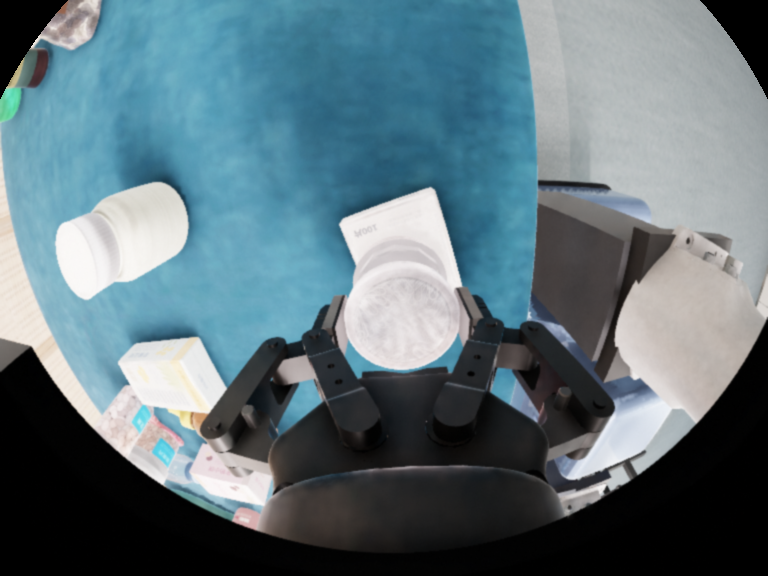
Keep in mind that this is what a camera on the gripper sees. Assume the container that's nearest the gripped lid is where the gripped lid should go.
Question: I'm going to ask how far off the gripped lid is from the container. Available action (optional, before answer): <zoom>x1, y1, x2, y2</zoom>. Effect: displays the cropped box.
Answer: <zoom>320, 180, 500, 360</zoom>
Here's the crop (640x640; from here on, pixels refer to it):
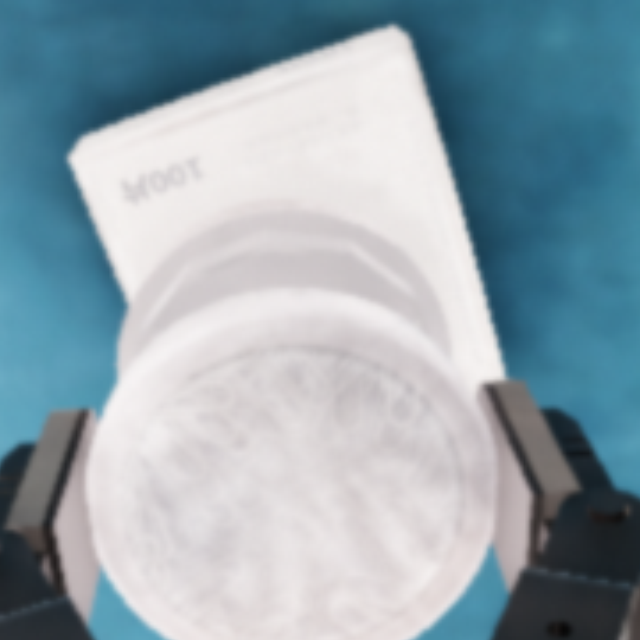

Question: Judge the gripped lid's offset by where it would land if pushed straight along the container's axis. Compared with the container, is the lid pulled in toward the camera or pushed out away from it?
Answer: Pushed out

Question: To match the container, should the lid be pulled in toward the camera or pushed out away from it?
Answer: Pulled in

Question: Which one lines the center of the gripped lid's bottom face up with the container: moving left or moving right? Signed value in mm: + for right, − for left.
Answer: +0.8

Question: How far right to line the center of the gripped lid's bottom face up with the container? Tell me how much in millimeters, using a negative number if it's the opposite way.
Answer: +0.8
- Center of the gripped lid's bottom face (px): (291, 480)
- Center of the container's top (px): (287, 393)
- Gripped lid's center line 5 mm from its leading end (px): (292, 494)
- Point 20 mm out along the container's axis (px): (293, 448)
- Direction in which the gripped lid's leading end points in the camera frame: [0.03, -0.36, 0.93]
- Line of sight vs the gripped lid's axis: 26.3°
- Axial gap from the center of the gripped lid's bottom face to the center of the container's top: 25.5 mm
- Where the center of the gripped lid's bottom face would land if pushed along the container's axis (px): (284, 407)
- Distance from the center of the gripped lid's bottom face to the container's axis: 2.8 mm
